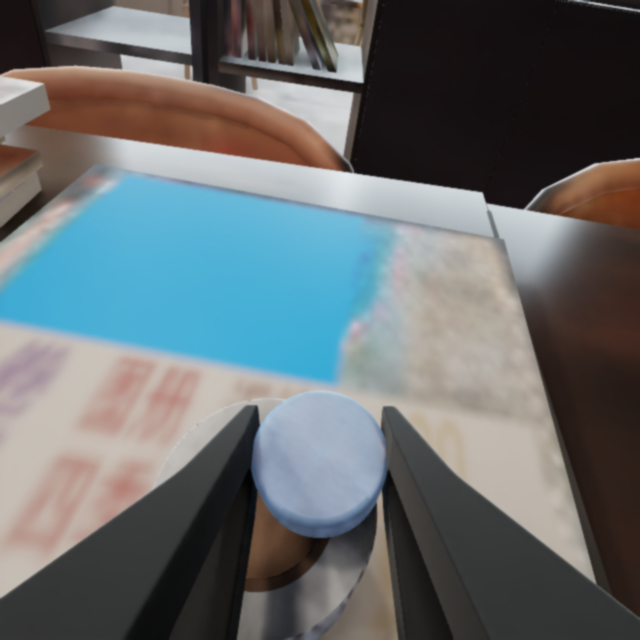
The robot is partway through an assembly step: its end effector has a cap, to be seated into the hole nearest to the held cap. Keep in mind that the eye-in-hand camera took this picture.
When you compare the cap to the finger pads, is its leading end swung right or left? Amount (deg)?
0°
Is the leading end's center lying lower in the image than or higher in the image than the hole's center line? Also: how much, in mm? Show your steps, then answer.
Leading end at (320, 470), hole at (261, 506)
Gap along the axis ≈ 5.3 mm
Pushed straight in, it lands at (320, 475)
Its miss has a component of 31.0 px up in the image
Scale that way ≈ 4.12 px/mm
Offset = 31.0 / 4.12 = 7.5 mm
Answer: Higher, 7.5 mm
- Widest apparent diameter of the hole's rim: 136 px
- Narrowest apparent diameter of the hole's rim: 124 px
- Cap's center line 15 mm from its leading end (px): (319, 453)
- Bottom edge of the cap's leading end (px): (320, 538)
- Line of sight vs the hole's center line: 12°
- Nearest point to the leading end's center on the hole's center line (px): (258, 502)
